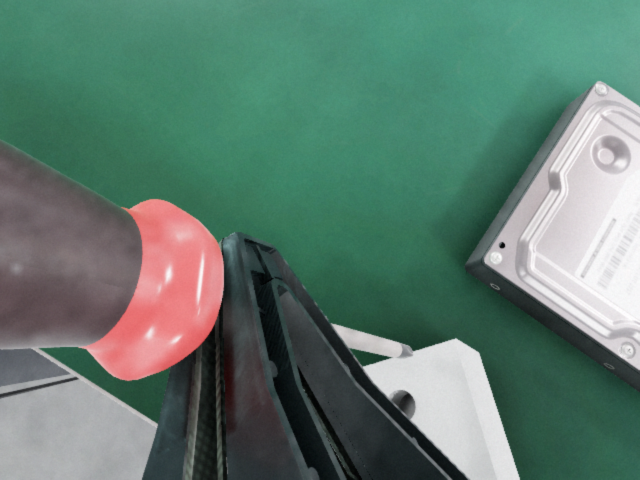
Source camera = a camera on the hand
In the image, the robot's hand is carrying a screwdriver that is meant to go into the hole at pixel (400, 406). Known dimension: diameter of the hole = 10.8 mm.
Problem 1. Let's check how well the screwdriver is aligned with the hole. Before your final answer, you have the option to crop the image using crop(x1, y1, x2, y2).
crop(320, 260, 500, 440)
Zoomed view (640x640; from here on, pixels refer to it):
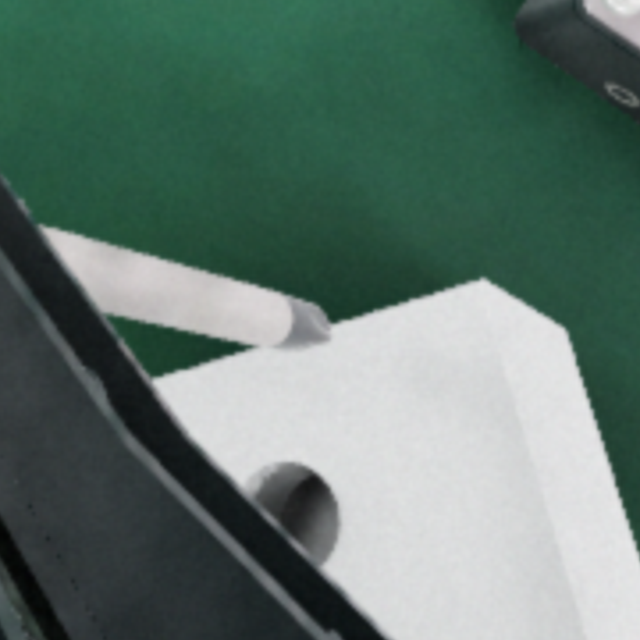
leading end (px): (326, 334)
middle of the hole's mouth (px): (286, 519)
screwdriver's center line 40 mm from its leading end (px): (126, 278)
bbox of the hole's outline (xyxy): [233, 461, 340, 578]
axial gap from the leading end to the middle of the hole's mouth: 12 mm
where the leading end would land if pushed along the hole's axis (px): (368, 351)
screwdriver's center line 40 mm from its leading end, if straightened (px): (148, 260)
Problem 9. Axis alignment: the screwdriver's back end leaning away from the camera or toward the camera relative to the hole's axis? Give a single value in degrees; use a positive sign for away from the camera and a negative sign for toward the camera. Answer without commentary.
2
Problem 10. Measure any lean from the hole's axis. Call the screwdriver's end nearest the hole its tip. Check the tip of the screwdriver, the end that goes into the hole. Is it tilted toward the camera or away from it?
Toward the camera
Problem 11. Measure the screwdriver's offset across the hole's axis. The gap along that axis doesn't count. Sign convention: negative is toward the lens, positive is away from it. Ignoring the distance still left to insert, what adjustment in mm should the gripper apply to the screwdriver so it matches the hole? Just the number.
4
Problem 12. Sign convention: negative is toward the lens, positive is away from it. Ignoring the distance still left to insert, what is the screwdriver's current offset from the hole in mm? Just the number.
-4
